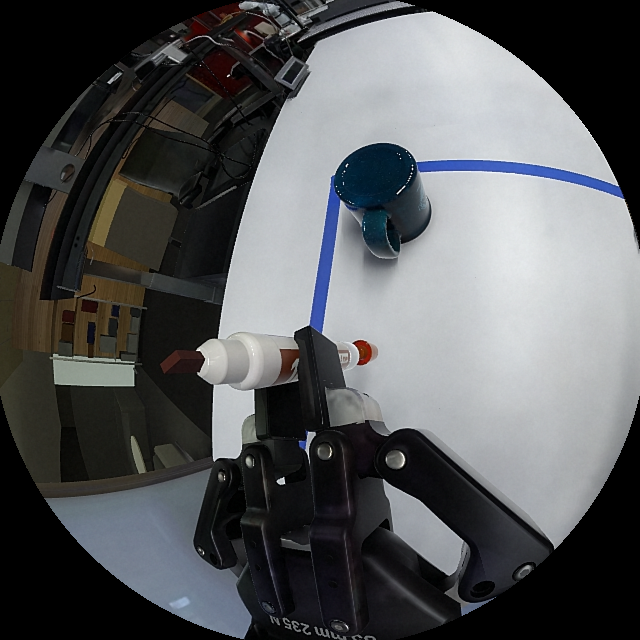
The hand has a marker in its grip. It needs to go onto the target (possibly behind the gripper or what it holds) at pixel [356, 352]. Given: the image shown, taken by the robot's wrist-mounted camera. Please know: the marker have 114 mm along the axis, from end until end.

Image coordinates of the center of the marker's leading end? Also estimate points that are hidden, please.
(345, 356)
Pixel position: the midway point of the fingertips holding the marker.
(295, 346)
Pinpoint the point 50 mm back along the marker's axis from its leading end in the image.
(307, 358)
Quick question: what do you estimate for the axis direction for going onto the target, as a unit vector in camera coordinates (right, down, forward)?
[0.53, 0.12, 0.84]
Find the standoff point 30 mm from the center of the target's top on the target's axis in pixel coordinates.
(337, 353)
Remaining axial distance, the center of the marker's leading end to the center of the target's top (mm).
18 mm
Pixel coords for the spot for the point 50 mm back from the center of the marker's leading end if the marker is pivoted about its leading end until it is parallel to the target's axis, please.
(297, 358)
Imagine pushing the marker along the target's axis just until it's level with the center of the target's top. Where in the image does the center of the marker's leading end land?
(357, 355)
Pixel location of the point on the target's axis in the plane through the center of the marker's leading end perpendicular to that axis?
(345, 353)
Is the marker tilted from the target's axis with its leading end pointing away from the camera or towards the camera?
away
